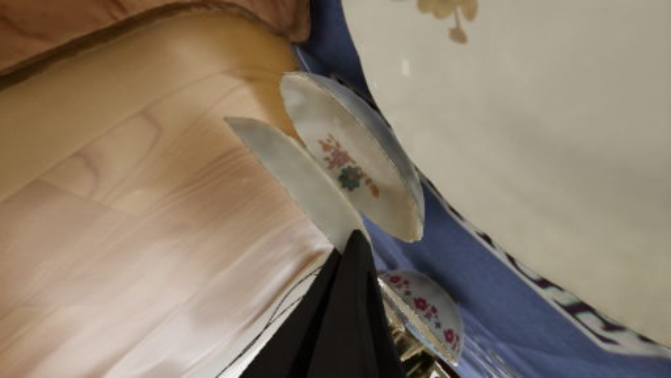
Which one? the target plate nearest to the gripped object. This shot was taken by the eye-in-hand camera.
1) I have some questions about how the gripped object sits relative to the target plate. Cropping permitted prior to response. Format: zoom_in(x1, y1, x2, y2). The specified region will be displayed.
zoom_in(210, 40, 520, 350)
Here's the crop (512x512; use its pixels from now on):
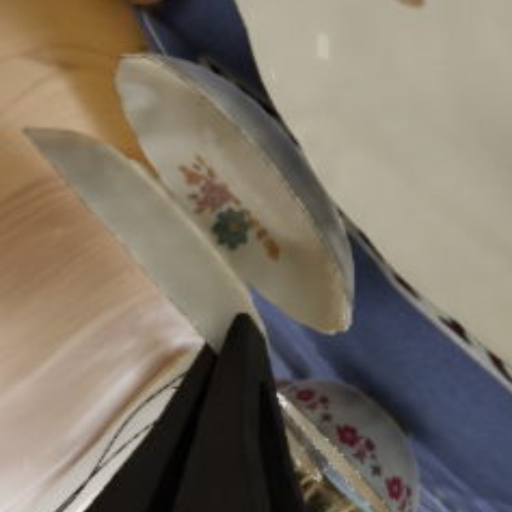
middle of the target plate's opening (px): [221, 207]
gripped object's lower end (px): [189, 232]
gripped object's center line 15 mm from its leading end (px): [156, 261]
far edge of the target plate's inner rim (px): [198, 226]
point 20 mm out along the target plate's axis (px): [177, 244]
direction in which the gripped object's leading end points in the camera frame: [0.75, -0.65, 0.14]
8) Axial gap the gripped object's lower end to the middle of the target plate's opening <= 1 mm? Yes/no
no
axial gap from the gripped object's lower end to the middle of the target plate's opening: 14.0 mm
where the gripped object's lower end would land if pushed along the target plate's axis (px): [220, 206]
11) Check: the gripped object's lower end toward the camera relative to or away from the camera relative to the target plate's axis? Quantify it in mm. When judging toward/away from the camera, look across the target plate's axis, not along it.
Can't tell exactly from this view: somewhere between 10.0 mm toward and 3.0 mm away. A closer look or another angle would help.
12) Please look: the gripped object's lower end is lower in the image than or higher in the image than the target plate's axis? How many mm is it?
0.4 mm higher
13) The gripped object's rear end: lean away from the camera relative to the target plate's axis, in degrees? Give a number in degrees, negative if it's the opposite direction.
2
